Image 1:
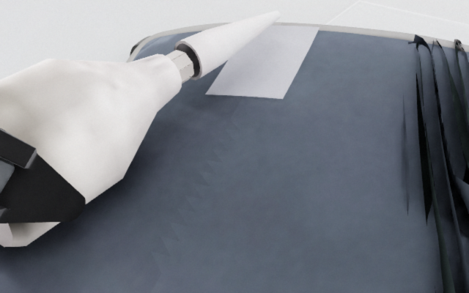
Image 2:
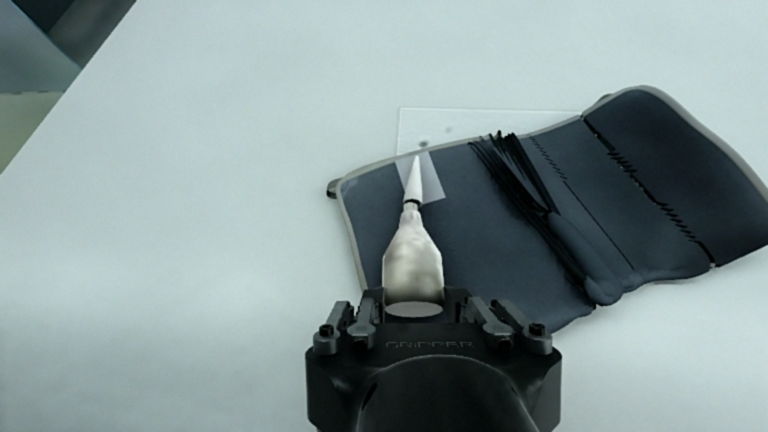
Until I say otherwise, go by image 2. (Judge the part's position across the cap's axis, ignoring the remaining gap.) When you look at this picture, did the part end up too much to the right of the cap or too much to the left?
left

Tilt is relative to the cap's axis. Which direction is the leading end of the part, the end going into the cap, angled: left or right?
left

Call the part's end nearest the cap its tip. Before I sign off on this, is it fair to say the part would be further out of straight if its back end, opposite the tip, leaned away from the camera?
No

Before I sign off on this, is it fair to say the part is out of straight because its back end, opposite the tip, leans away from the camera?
No

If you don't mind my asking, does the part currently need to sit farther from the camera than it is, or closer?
closer

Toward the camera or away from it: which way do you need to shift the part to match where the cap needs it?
Toward

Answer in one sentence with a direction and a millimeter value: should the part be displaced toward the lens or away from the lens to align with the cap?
It should be displaced 1.6 mm toward the lens.
